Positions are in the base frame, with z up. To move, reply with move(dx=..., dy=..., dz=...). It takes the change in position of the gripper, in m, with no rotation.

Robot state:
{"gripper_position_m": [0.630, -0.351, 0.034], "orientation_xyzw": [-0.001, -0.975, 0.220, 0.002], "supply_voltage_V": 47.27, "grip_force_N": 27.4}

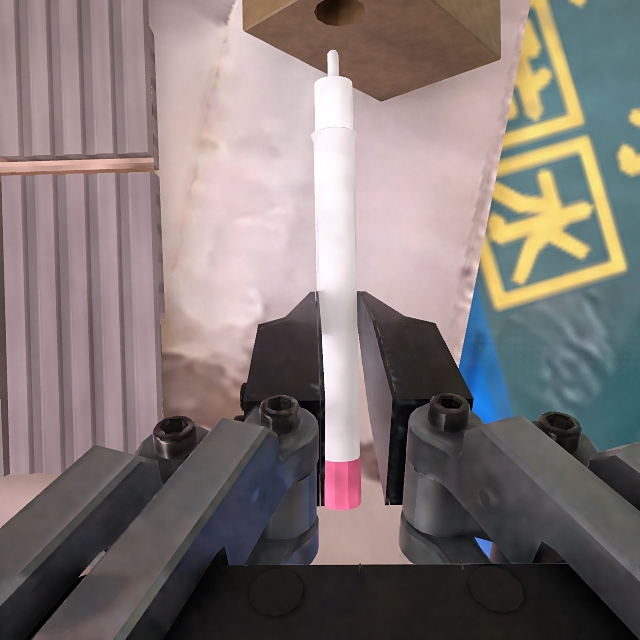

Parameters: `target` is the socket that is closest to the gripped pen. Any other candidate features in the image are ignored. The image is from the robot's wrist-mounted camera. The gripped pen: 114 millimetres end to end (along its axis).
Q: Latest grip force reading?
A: 27.4 N
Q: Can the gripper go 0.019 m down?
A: move(dx=0.000, dy=0.000, dz=-0.019)
